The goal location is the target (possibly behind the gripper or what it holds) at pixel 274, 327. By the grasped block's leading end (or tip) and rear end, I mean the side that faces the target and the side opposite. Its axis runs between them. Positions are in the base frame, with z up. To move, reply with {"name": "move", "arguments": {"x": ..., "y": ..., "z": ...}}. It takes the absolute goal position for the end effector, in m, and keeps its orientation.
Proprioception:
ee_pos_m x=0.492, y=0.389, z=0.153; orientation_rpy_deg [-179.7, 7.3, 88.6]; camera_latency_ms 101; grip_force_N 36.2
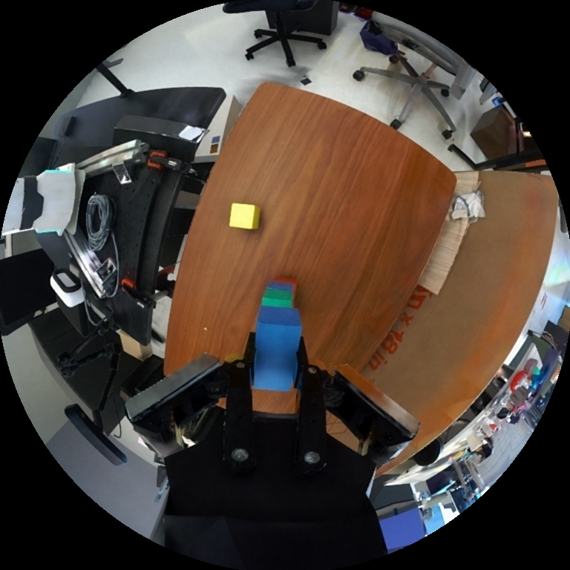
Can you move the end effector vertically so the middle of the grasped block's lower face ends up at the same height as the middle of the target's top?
{"name": "move", "arguments": {"x": 0.492, "y": 0.389, "z": 0.121}}

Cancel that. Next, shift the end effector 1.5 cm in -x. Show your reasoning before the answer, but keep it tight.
Now at x=0.492, y=0.389, z=0.153
Move by x=-0.015, y=0.000, z=0.000
x: 0.492 - 0.015 = 0.477
y: 0.389 + 0.000 = 0.389
z: 0.153 + 0.000 = 0.153
=> {"name": "move", "arguments": {"x": 0.477, "y": 0.389, "z": 0.153}}
